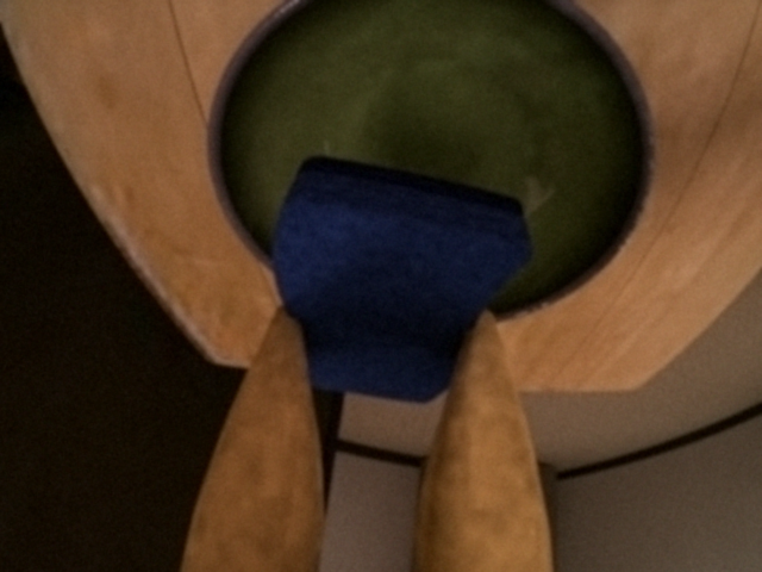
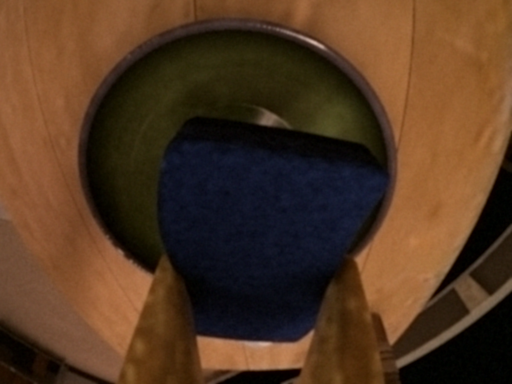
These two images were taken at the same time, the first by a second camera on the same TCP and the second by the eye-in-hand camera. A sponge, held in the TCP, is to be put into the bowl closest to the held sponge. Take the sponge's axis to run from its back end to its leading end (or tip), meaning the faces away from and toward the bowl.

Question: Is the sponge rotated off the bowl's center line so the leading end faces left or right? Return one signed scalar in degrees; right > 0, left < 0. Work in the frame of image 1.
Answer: 0
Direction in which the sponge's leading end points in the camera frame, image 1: [0.11, -0.78, 0.61]
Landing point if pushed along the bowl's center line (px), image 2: [257, 195]
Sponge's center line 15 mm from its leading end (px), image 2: [257, 273]
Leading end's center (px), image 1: [386, 291]
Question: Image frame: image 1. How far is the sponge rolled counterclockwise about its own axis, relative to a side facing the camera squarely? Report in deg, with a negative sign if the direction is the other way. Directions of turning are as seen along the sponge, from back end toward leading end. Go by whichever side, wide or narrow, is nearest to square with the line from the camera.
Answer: -2
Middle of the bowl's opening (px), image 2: [231, 207]
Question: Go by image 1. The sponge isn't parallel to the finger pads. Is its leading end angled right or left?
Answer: Right
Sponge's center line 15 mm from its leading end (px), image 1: [382, 324]
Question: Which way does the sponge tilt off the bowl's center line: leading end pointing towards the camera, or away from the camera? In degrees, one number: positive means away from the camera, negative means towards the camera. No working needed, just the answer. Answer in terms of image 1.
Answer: 1
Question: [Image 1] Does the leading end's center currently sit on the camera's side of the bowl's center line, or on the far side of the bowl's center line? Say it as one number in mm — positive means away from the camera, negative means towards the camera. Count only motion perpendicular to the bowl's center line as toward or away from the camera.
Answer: 8
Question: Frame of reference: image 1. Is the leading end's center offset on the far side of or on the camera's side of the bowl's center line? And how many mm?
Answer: 8 mm to the far side
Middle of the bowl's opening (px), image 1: [430, 208]
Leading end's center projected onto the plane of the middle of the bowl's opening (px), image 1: [395, 219]
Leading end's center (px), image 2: [257, 247]
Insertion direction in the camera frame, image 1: [0.11, -0.79, 0.60]
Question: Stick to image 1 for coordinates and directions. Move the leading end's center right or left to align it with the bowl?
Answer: Right
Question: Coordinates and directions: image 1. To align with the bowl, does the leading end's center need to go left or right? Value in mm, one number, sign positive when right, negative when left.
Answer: 16
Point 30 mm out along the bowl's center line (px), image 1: [429, 258]
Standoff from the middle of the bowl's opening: 42 mm
